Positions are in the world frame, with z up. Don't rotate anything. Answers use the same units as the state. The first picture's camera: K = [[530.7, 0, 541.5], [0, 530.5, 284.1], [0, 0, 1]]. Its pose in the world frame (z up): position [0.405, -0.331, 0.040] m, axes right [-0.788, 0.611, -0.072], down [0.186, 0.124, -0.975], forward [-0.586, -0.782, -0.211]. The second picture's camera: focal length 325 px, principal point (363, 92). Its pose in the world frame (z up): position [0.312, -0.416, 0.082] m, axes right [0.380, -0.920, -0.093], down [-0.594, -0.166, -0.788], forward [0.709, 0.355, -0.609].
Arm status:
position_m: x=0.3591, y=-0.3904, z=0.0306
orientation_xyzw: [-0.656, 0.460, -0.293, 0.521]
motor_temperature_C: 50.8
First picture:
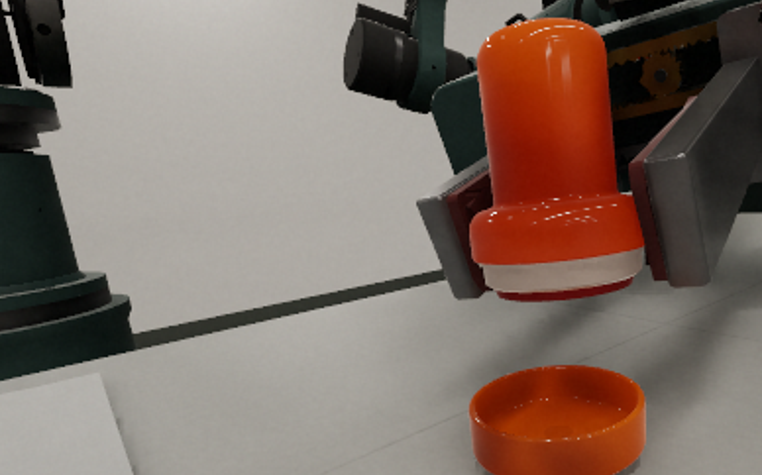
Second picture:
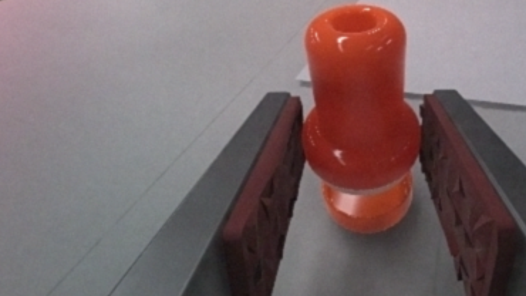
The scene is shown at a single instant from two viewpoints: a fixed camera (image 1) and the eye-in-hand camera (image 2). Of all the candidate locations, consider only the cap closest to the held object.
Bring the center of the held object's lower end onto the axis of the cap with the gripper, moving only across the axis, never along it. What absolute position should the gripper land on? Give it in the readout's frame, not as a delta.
x=0.3642, y=-0.3878, z=0.0306
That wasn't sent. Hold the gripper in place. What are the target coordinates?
x=0.3591, y=-0.3904, z=0.0306
